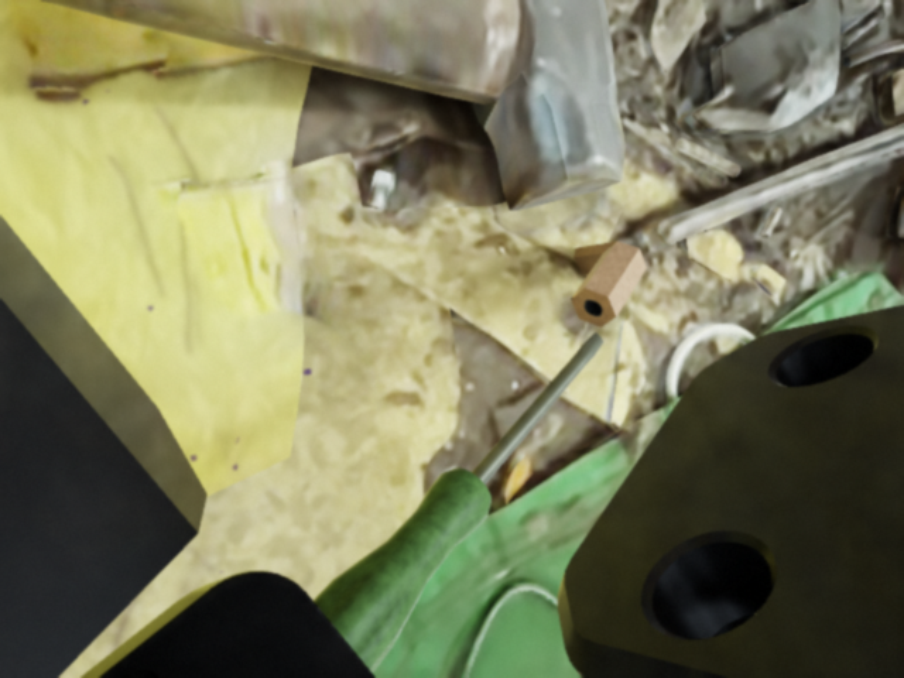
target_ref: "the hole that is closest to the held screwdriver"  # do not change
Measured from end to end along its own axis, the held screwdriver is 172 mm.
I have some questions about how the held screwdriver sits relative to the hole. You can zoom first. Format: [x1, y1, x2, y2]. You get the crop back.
[510, 250, 660, 400]
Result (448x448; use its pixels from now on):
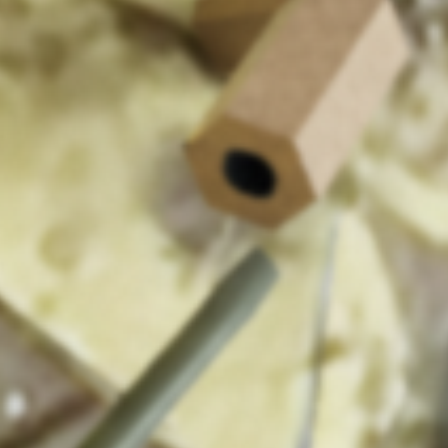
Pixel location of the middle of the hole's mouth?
[249, 174]
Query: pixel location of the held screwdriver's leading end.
[268, 260]
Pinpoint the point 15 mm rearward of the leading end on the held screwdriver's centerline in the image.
[202, 337]
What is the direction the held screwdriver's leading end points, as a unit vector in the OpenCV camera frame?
[0.60, -0.54, 0.59]
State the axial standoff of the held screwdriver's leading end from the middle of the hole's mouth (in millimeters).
9.5
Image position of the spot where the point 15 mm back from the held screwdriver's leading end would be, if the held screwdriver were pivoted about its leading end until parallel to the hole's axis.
[214, 348]
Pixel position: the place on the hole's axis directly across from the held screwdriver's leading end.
[215, 225]
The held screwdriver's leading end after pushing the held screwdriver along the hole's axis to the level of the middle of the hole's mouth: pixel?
[300, 208]
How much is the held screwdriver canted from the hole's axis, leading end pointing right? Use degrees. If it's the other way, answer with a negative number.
6.2
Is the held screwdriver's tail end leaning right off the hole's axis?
no
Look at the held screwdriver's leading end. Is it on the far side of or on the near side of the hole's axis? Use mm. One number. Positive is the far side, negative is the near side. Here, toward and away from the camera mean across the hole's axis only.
0.5
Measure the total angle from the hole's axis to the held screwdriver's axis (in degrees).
6.4
